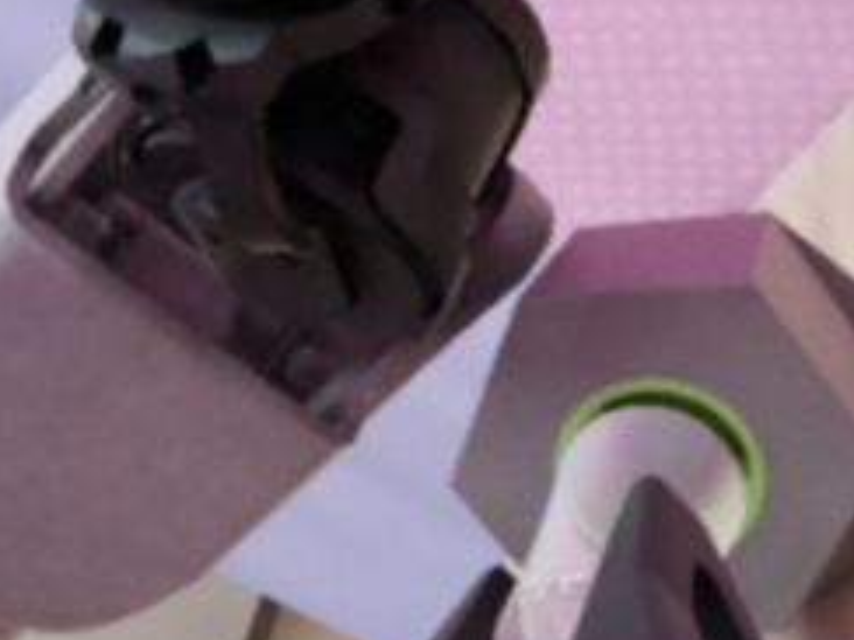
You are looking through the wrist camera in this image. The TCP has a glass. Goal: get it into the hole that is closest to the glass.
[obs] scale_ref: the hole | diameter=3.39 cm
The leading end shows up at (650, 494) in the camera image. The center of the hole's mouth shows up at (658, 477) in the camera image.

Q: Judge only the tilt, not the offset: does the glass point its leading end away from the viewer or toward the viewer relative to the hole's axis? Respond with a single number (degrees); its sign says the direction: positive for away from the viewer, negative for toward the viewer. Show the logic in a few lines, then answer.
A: If it were straight, the glass would be seen about 30° from end-on
It's seen about 27° from end-on
Its back end leans 30 - 27 = 3° toward the viewer, so its leading end points away from the viewer
So: 3

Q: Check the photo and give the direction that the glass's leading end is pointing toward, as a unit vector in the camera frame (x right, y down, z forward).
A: [0.19, -0.31, 0.93]

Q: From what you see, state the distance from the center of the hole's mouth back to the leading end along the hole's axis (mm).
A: 7.5 mm

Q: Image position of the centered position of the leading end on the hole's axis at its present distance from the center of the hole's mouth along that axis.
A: (651, 497)

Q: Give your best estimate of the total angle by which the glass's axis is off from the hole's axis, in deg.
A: 4°
